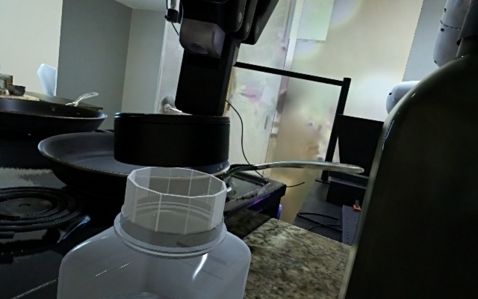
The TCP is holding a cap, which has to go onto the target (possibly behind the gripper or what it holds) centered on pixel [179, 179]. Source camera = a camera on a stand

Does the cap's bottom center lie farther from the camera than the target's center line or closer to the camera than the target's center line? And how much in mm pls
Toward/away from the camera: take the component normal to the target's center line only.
2 mm farther

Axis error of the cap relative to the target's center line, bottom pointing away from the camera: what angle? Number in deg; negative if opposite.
-4

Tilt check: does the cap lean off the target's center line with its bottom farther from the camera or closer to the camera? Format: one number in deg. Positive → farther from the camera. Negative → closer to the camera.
-4

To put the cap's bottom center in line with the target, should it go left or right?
Right

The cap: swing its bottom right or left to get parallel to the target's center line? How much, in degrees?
7° left

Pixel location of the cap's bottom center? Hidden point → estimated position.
[173, 157]

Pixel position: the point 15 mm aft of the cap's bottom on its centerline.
[174, 127]

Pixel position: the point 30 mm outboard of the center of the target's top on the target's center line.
[188, 120]

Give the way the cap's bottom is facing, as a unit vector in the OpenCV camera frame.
[-0.04, 0.99, 0.12]

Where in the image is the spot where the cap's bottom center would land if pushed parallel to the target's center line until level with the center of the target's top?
[170, 177]
